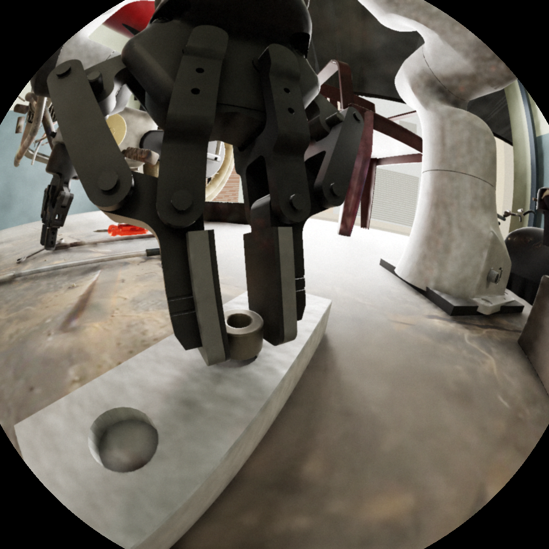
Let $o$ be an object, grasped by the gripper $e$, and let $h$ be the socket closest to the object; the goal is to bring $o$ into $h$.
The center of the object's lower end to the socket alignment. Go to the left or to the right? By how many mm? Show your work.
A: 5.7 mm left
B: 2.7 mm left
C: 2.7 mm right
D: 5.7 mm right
Lower end at (239, 345), socket at (232, 348)
Gap along the axis ≈ 2.9 mm
Pushed straight in, it lands at (239, 351)
Its miss has a component of 7.2 px to the right
Scale that way ≈ 2.7 px/mm
Offset = 7.2 / 2.7 = 2.7 mm
So: B
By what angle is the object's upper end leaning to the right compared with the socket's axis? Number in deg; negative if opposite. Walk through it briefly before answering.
Lower end at (239, 345)
10 mm back along its center line: (238, 322)
If it were straight, that would be at (239, 321)
The difference has a component of 0.8 px to the left
At about 2.97 px/mm, that's 0.8 / 2.97 = 0.3 mm
Its upper end leans asin(0.3 / 10) = 2° that way, so its lower end points to the right
So: -2
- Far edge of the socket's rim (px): (232, 333)
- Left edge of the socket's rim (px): (204, 348)
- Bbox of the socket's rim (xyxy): [204, 333, 259, 367]
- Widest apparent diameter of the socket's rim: 55 px
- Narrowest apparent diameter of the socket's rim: 35 px
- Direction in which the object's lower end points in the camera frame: [-0.07, 0.93, 0.35]
